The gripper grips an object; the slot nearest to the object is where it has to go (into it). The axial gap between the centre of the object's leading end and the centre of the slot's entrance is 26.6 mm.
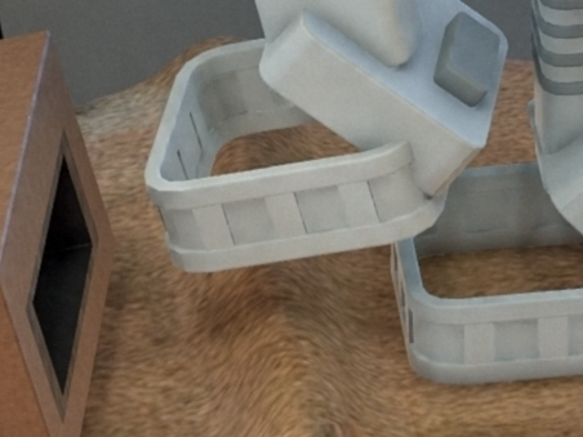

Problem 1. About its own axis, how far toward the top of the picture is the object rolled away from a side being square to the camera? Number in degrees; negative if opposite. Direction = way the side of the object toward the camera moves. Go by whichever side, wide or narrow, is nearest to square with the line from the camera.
-29.1
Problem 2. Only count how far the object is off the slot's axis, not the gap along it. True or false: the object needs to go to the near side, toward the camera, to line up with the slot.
True
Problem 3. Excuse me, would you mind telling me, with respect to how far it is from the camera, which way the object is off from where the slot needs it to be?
Too far from the camera
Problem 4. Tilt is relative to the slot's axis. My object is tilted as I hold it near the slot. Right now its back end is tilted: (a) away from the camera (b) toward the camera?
b
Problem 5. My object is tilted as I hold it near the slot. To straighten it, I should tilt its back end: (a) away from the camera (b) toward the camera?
a
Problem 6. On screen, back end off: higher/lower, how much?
Lower, 1.6°
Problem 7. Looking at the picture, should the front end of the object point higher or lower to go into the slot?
lower
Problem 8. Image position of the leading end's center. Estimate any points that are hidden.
(173, 164)
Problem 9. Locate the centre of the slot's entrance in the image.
(63, 273)
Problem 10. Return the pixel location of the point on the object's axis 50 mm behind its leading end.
(349, 135)
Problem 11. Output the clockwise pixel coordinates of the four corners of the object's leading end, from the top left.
(178, 64), (205, 147), (167, 266), (139, 181)
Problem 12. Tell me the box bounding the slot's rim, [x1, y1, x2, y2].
[32, 152, 92, 397]
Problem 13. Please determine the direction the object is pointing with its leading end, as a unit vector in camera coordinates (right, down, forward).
[-0.94, 0.14, 0.31]
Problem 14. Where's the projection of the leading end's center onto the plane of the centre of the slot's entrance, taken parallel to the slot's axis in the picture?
(78, 182)
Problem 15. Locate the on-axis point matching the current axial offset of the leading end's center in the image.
(159, 254)
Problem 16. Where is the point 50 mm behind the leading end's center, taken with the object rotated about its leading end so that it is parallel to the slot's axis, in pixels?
(352, 129)
